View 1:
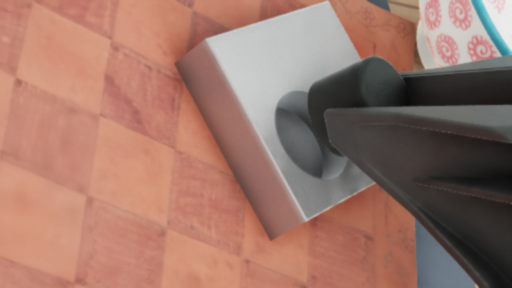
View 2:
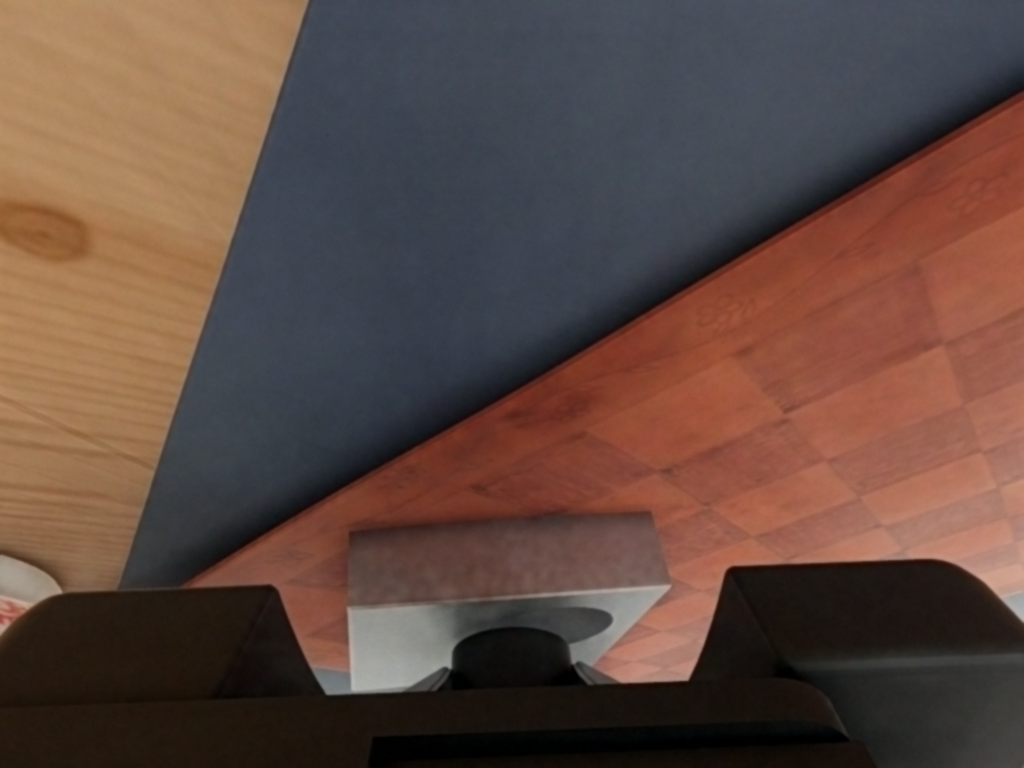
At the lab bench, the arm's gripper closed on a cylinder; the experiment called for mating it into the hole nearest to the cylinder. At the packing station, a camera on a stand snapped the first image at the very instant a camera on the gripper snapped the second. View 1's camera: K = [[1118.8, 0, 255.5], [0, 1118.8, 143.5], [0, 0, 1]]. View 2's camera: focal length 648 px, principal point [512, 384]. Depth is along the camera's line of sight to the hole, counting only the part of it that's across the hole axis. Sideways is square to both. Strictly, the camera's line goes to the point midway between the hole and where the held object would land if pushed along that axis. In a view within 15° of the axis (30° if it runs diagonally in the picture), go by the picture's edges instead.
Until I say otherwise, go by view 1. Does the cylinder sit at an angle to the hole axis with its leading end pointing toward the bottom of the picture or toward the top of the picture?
up

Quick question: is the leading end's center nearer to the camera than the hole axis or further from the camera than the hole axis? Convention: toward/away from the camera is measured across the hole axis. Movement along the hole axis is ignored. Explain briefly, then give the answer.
View 1: leading end at [333, 118], hole at [312, 134]
View 2: leading end at [511, 652], hole at [546, 630]
Let g be the gap along the axis, d the offset away from view 1's camera, and s the offset downward in view 1
s ≈ -0.8 mm
In view 1 it looks 9.0 mm out along the axis: 0.77 g + 0.64 d = 9.0
In view 2 it looks -9.3 mm across the axis (right is positive): -0.98 d + 0.19 s = -9.3
Solving: g = 3.9 mm, d = 9.3 mm
Final answer: further

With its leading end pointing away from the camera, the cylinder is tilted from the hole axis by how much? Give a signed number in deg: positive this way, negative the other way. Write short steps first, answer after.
Leading end at [333, 118]
20 mm back along its center line: [379, 98]
If it were straight, that would be at [372, 93]
The difference has a component of 3.6 px further from the camera
At about 1.75 px/mm, that's 3.6 / 1.75 = 2.1 mm
Its back end leans asin(2.1 / 20) = 6° that way, so its leading end points nearer to the camera
Final answer: -6
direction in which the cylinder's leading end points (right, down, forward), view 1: [-0.74, 0.32, 0.59]
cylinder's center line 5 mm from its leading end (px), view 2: [512, 673]
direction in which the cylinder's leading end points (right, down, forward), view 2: [-0.04, -0.70, 0.71]
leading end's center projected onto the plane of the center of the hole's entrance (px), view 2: [509, 635]
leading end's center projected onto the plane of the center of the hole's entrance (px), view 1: [325, 123]

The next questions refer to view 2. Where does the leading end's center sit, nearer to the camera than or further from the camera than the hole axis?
nearer
